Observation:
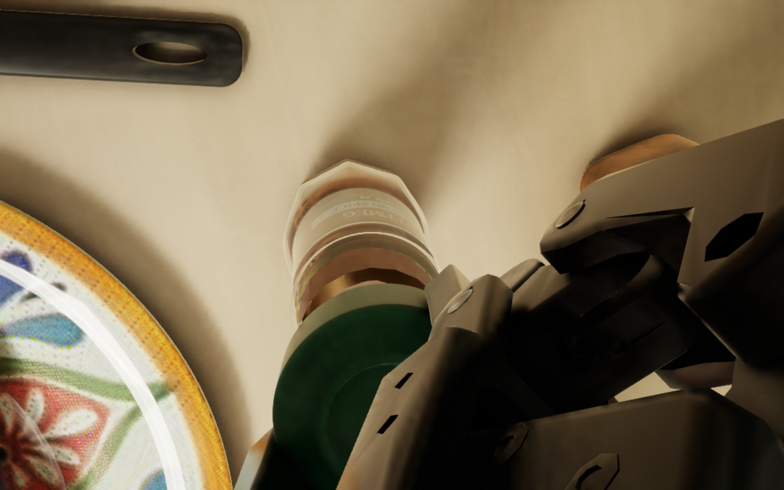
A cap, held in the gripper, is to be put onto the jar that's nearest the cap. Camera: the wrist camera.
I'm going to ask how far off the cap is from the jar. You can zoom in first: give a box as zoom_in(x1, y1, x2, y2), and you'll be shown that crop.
zoom_in(180, 50, 620, 490)
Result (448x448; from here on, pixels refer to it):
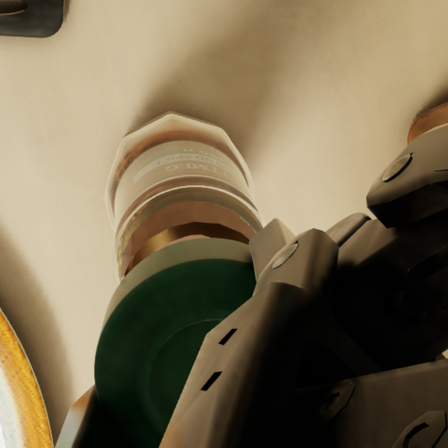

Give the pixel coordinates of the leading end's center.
(207, 338)

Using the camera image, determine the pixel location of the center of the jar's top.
(197, 298)

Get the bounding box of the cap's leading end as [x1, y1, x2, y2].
[101, 237, 312, 434]

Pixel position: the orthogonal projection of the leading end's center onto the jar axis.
(209, 362)

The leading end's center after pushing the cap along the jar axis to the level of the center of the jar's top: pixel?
(196, 276)

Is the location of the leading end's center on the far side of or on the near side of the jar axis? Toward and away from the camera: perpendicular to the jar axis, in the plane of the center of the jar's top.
near side

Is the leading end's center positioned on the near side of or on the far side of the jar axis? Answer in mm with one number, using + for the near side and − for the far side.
5.1

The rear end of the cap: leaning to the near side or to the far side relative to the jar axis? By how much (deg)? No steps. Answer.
near side, 2°

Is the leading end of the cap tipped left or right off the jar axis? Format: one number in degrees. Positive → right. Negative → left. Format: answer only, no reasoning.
1

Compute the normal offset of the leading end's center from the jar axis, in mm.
5.1 mm
